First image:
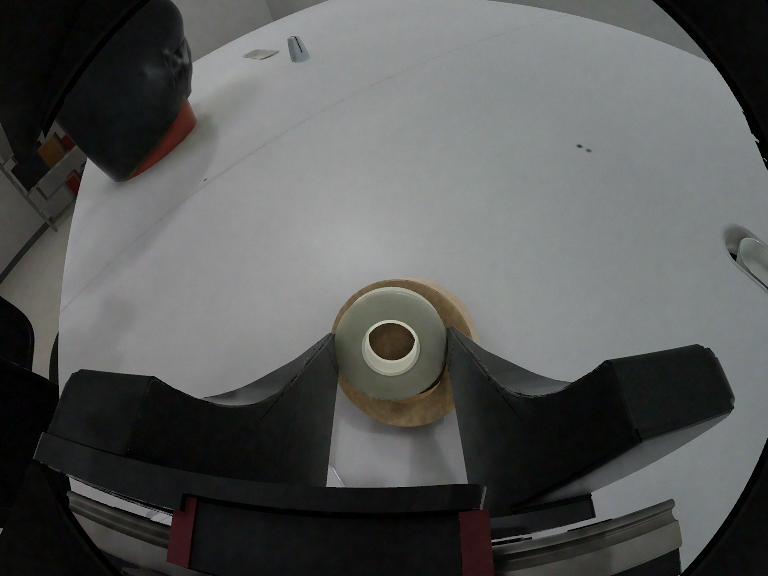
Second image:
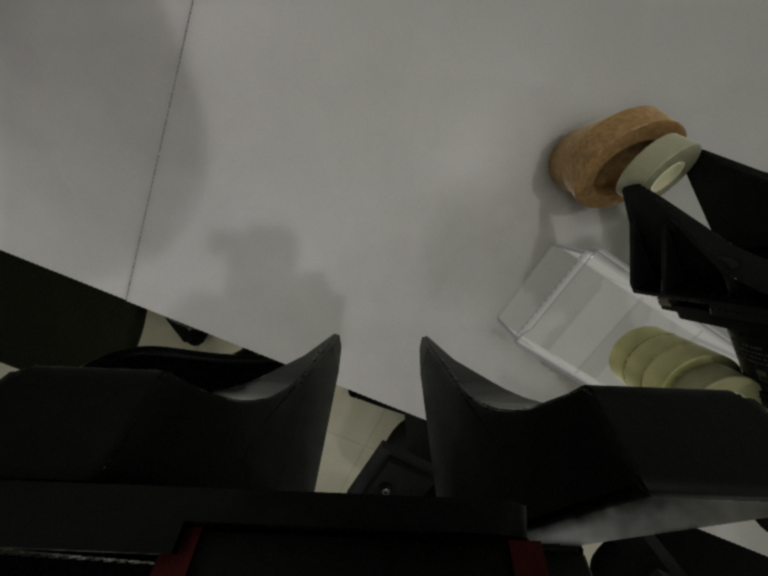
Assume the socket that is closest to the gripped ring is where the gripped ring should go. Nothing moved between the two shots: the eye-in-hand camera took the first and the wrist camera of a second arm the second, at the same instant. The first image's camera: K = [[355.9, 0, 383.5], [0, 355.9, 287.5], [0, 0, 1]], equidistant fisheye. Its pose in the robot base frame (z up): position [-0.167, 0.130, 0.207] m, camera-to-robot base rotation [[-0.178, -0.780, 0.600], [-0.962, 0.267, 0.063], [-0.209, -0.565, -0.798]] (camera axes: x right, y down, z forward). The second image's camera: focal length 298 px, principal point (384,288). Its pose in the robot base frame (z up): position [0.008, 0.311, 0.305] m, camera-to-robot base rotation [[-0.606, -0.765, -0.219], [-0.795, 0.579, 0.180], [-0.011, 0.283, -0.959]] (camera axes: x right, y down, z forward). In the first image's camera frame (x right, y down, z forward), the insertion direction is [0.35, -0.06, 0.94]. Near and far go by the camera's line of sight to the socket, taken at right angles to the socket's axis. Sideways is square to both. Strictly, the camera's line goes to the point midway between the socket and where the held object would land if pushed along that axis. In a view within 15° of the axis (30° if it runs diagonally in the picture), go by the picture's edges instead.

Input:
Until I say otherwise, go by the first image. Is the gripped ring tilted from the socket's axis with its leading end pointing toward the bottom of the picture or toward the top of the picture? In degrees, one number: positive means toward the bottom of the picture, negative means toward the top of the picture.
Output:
-1.7
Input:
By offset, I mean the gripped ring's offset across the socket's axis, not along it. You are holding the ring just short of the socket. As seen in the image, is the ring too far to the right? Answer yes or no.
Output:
Yes
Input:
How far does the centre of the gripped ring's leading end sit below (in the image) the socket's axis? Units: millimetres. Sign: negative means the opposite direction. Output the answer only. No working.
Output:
-12.1
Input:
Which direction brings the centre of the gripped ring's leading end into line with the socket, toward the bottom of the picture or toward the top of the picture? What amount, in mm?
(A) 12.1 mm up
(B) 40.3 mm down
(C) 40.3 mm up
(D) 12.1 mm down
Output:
D
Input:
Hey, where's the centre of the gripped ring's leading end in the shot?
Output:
(391,338)
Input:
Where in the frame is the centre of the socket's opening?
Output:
(397,356)
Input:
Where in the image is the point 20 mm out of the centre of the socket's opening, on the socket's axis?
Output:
(383,367)
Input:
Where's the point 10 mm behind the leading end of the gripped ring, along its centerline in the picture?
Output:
(391,343)
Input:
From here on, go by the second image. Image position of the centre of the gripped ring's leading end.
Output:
(645,165)
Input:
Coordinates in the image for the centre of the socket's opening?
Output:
(627,170)
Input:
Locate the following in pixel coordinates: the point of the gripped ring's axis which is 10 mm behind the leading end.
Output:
(657,172)
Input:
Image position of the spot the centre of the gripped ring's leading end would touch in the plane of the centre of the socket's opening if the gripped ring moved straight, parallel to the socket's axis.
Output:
(635,156)
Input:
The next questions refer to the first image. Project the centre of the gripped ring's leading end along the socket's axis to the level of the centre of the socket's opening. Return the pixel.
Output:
(399,333)
